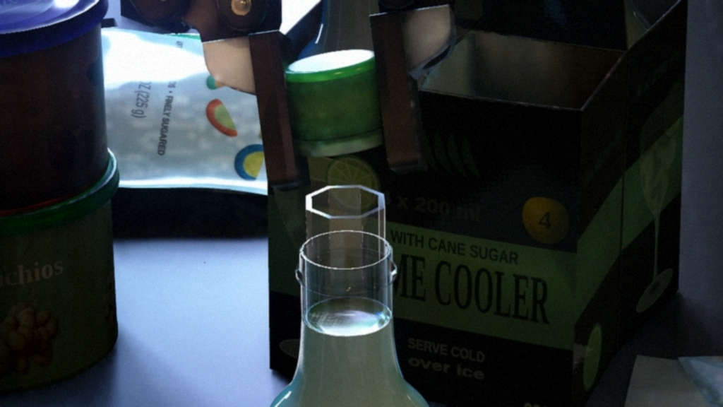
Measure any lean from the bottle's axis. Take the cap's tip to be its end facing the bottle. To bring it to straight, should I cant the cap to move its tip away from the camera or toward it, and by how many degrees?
Tip away from the camera, 10.4°
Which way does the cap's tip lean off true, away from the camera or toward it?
Toward
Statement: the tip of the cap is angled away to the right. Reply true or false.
true
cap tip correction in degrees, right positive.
-8.5
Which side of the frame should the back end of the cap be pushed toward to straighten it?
Right
